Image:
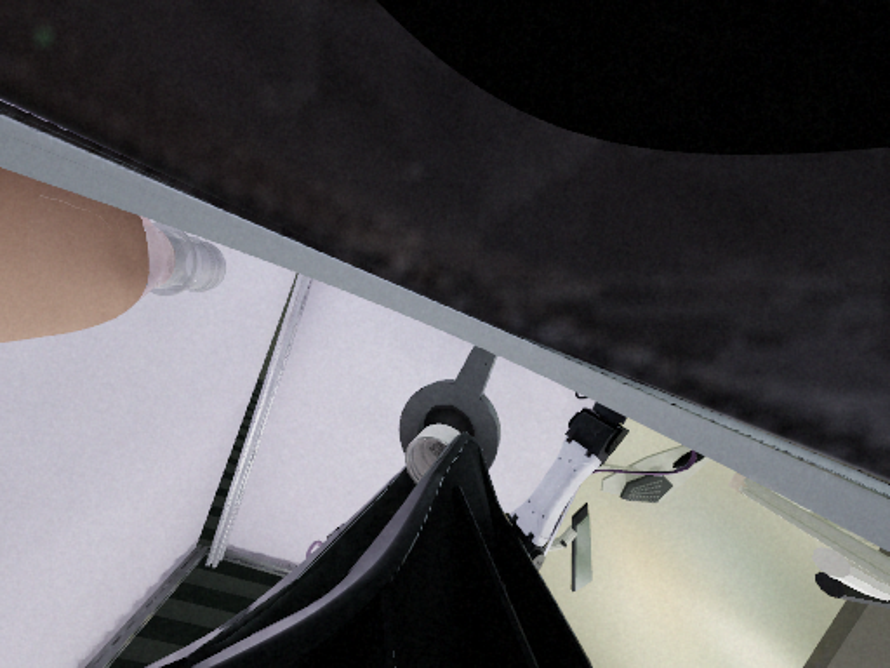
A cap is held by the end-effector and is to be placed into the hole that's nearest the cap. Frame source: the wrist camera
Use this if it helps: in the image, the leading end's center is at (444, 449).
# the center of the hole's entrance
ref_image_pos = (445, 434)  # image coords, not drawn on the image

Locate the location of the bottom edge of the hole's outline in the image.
(445, 464)
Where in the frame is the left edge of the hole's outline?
(418, 431)
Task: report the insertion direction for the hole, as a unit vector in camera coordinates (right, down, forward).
[0.30, 0.03, 0.95]
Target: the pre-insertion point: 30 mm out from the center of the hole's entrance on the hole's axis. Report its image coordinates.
(424, 456)
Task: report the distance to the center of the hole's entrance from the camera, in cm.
15.8 cm
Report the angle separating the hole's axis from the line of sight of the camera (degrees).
25.1°
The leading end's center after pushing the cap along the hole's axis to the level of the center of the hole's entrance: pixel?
(449, 443)
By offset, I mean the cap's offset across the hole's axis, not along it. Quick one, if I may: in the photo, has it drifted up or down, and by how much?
Down, 4.6 mm
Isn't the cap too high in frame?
No
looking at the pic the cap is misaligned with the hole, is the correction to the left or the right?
to the left
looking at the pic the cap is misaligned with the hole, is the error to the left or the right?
to the right
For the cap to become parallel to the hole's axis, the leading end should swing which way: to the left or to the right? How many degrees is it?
left, 3.1°
